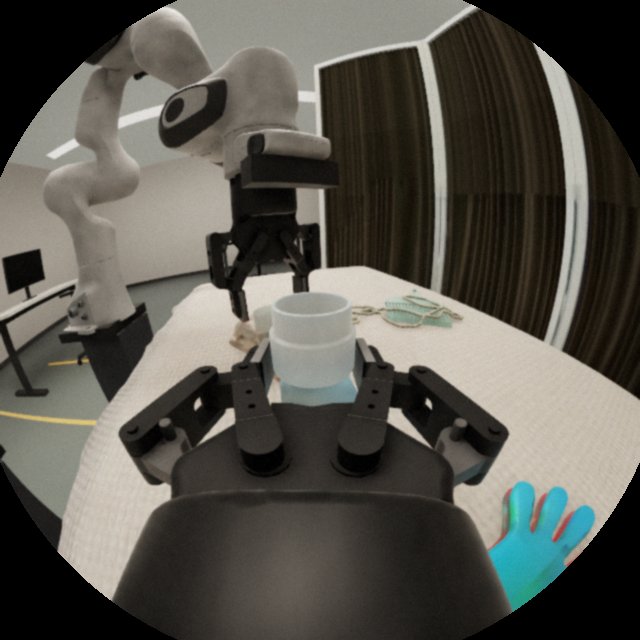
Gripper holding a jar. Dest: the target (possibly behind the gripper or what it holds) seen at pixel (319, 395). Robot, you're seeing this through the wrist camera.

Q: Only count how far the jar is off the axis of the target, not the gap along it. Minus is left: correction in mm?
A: 2.6 mm
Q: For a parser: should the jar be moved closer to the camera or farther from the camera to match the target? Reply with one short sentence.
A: It should be moved closer to the camera.
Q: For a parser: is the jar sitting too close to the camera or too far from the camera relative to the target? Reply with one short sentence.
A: It is too far from the camera.
